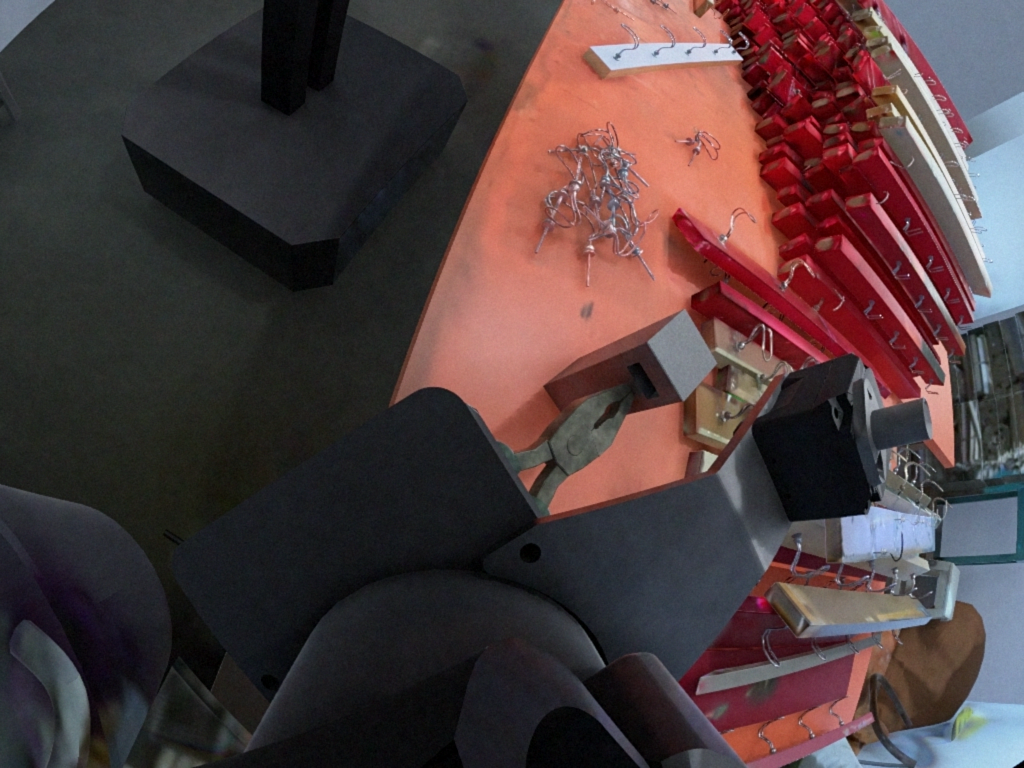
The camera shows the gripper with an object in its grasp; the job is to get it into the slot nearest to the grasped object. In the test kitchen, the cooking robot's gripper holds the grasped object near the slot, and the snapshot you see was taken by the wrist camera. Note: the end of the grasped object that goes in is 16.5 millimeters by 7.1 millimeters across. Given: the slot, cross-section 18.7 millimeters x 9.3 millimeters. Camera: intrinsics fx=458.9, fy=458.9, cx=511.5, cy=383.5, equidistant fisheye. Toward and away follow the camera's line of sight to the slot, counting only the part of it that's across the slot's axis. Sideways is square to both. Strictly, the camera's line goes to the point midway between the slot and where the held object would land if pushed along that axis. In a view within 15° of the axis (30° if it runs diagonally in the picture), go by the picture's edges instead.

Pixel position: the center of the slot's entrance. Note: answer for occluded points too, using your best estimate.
(643, 381)

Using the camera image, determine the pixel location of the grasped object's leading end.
(628, 390)

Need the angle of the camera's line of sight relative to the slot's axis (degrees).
51°

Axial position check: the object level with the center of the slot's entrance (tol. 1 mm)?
Yes

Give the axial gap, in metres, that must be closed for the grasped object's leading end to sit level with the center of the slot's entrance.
0.0007 m

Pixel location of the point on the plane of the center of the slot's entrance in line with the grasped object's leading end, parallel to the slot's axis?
(629, 390)

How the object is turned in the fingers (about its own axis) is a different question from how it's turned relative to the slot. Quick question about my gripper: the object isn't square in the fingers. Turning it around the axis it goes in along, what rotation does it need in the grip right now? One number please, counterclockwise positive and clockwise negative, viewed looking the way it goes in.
8°

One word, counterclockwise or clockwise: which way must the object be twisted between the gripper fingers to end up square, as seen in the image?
counterclockwise

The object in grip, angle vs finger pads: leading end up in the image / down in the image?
Up

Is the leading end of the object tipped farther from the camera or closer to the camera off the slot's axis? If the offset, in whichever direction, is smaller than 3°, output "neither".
neither

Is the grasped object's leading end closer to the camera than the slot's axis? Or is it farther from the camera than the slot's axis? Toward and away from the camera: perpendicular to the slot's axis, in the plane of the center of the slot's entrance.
Farther

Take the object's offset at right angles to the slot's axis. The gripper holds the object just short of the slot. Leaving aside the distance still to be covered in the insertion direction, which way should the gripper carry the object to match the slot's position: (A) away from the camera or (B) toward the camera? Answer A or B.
B

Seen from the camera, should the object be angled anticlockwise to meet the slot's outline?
Yes

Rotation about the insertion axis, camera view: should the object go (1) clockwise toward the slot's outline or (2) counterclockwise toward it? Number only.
2
